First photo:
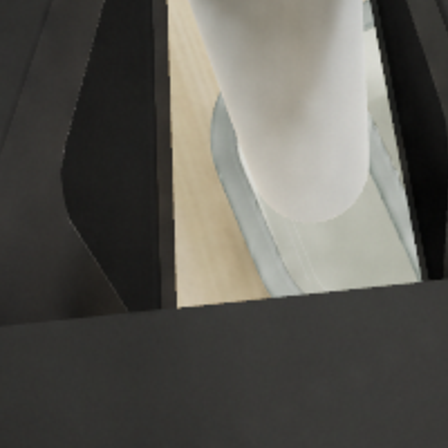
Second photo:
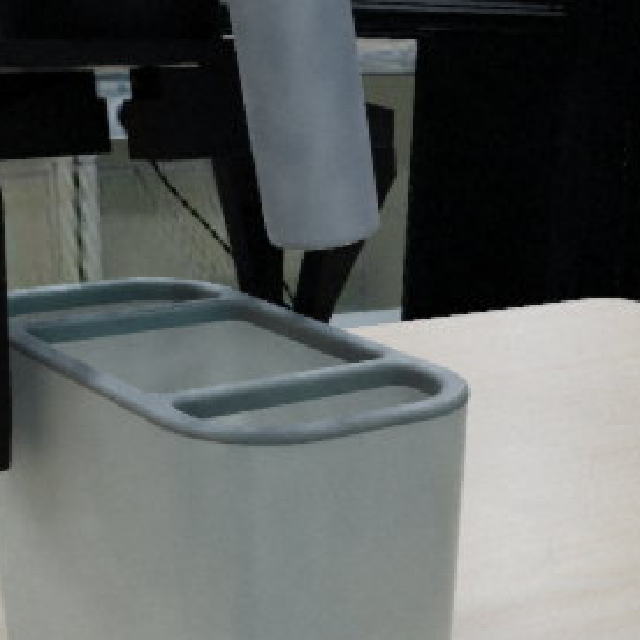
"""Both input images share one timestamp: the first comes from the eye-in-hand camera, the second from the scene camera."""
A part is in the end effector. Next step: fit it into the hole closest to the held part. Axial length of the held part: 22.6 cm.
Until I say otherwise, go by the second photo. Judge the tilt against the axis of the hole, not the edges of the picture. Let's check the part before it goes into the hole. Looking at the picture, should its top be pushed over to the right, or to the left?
Right
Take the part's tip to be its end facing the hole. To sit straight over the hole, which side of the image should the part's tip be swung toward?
Left
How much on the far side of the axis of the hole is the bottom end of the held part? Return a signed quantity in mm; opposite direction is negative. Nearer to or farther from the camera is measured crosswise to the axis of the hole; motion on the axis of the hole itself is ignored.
-0.1
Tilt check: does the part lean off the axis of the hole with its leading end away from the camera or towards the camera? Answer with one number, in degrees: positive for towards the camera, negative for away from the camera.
-3
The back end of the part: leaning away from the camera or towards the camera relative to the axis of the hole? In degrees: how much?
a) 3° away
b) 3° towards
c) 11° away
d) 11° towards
b
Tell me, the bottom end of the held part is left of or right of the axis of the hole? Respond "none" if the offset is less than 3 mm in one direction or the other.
none
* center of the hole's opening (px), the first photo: (315, 190)
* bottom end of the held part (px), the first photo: (310, 168)
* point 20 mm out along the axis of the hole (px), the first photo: (313, 180)
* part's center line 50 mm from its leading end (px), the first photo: (293, 81)
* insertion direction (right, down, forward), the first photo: [0.07, 0.23, 0.97]
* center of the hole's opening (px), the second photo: (325, 394)
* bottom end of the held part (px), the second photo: (324, 236)
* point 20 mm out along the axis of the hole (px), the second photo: (326, 307)
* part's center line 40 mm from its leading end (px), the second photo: (295, 43)
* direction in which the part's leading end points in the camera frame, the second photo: [0.10, 0.89, 0.45]
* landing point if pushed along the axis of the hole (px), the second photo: (323, 394)
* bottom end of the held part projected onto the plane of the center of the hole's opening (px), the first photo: (315, 188)
